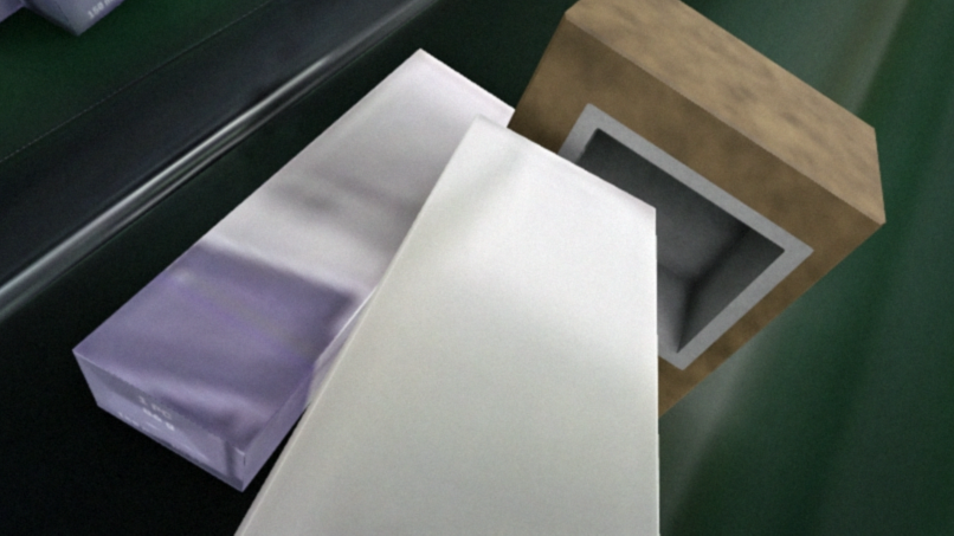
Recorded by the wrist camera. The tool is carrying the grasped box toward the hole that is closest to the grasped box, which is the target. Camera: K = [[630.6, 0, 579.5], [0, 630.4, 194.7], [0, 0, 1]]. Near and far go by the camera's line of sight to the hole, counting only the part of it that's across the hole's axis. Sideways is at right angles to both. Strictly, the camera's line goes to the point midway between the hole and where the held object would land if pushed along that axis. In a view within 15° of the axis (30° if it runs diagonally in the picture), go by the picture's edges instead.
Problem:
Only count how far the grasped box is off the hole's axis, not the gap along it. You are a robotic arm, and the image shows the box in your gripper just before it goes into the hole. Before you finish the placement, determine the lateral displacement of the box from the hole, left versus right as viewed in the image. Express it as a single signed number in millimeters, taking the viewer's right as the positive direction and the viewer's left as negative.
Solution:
-28.6 mm
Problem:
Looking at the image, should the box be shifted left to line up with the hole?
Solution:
No
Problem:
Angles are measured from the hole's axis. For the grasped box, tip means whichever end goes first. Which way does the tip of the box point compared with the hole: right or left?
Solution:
Left
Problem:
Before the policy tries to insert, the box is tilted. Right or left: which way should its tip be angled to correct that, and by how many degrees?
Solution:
Right, 12 degrees
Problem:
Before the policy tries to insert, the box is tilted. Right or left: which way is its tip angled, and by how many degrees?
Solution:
Left, 12 degrees
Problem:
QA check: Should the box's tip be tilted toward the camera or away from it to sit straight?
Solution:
The tip should be tilted 7° toward the camera.
